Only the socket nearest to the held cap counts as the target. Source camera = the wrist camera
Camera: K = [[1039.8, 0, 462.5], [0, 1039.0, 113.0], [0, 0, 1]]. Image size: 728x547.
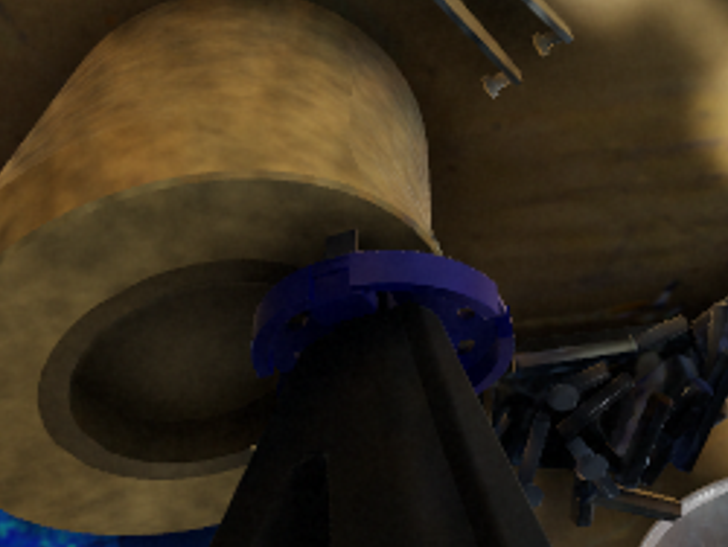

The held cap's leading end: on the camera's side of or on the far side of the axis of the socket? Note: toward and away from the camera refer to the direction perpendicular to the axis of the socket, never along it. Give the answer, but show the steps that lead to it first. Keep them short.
Leading end at (382, 286), socket at (210, 377)
Gap along the axis ≈ 1.6 mm
Pushed straight in, it lands at (378, 276)
Its miss has a component of 46.4 px towards the camera
Scale that way ≈ 5.94 px/mm
Offset = 46.4 / 5.94 = 7.8 mm
Answer: Camera's side
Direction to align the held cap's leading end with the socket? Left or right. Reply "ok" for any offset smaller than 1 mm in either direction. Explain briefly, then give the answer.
Leading end at (382, 286), socket at (210, 377)
Gap along the axis ≈ 1.6 mm
Pushed straight in, it lands at (378, 276)
Its miss has a component of 189.2 px right
Scale that way ≈ 9.2 px/mm
Offset = 189.2 / 9.2 = 20.6 mm
Answer: Left
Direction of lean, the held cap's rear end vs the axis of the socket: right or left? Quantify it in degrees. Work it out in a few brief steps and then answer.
Leading end at (382, 286)
10 mm back along its center line: (384, 368)
If it were straight, that would be at (408, 355)
The difference has a component of 25.8 px left
At about 9.79 px/mm, that's 25.8 / 9.79 = 2.6 mm
Its rear end leans asin(2.6 / 10) = 15° that way, so its leading end points right
Answer: Left, 15°
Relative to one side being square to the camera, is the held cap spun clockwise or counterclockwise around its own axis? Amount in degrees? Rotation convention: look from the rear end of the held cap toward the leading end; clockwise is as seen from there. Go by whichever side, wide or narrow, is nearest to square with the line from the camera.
Counterclockwise, 22°
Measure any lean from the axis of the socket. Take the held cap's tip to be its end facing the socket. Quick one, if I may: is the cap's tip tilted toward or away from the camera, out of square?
Toward
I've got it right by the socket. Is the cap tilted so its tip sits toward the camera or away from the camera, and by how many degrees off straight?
Tip toward the camera, 7°
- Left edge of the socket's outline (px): (74, 421)
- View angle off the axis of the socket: 51°
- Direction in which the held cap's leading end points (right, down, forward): [-0.07, -0.72, 0.69]
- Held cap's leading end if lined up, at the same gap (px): (212, 389)
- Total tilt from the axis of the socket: 17°
